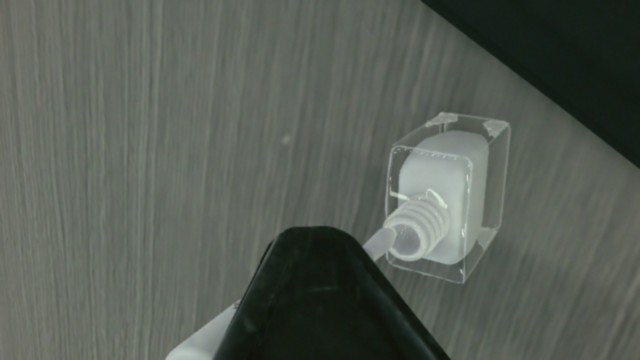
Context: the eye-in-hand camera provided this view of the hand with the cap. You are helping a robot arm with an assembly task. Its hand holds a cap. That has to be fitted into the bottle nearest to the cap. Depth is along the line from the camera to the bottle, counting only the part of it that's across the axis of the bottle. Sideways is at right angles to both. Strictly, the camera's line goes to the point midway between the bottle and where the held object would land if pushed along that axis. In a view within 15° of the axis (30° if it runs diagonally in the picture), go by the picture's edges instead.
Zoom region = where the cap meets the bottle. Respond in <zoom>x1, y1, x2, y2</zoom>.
<zoom>340, 150, 470, 280</zoom>
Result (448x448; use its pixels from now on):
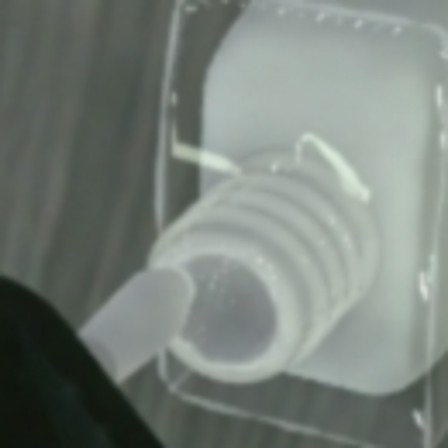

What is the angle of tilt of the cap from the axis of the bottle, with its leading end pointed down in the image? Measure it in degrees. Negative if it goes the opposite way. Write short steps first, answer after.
Leading end at (179, 284)
10 mm back along its center line: (101, 355)
If it were straight, that would be at (102, 358)
The difference has a component of 3.3 px up in the image
At about 18.34 px/mm, that's 3.3 / 18.34 = 0.2 mm
Its rear end leans asin(0.2 / 10) = 1° that way, so its leading end points down in the image
Answer: 1

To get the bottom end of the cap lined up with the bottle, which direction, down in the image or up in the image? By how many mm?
2.8 mm down

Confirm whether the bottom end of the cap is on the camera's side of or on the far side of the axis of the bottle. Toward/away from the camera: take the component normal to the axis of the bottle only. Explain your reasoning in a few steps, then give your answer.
Leading end at (179, 284), bottle at (219, 310)
Gap along the axis ≈ 7.0 mm
Pushed straight in, it lands at (228, 238)
Its miss has a component of 57.5 px towards the camera
Scale that way ≈ 13.33 px/mm
Offset = 57.5 / 13.33 = 4.3 mm
Answer: Camera's side

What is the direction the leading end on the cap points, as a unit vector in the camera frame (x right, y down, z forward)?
[0.52, -0.32, 0.79]

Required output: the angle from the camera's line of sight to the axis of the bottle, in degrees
36
